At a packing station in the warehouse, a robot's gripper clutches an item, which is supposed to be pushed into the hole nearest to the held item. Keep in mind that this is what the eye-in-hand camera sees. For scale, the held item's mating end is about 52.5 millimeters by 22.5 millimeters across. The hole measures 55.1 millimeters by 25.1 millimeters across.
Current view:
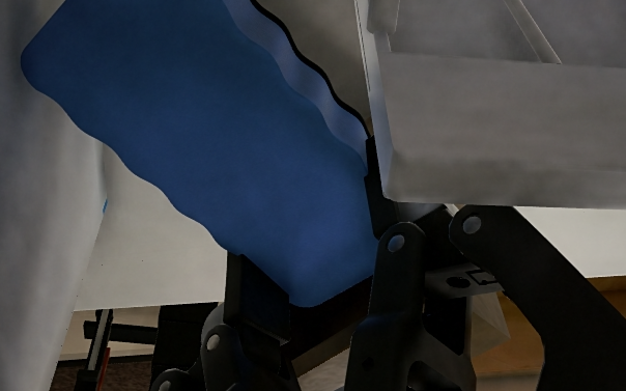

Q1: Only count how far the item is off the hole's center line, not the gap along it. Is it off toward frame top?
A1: Yes
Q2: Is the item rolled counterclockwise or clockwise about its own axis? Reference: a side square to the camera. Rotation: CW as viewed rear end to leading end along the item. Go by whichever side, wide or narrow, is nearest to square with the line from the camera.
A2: Clockwise
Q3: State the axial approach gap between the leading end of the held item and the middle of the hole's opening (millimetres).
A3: 3.3 mm
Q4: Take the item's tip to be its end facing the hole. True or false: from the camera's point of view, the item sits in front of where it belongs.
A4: True
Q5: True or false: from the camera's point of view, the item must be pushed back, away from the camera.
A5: True
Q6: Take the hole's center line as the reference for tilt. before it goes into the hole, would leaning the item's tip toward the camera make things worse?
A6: yes
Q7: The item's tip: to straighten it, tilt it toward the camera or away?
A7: Away, by 5°.
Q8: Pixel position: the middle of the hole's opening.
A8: [332, 303]
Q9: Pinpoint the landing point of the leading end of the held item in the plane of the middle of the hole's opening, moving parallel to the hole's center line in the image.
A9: [372, 262]
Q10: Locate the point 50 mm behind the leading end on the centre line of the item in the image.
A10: [258, 151]
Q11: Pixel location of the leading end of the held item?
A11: [366, 257]
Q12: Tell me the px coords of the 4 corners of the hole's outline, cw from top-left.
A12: [279, 311], [389, 235], [399, 294], [277, 369]
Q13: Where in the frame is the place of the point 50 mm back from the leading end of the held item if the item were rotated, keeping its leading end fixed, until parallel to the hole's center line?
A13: [246, 175]
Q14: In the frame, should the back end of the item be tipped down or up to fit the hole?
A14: down
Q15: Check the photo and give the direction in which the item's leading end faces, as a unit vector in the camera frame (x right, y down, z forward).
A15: [0.62, 0.61, 0.48]
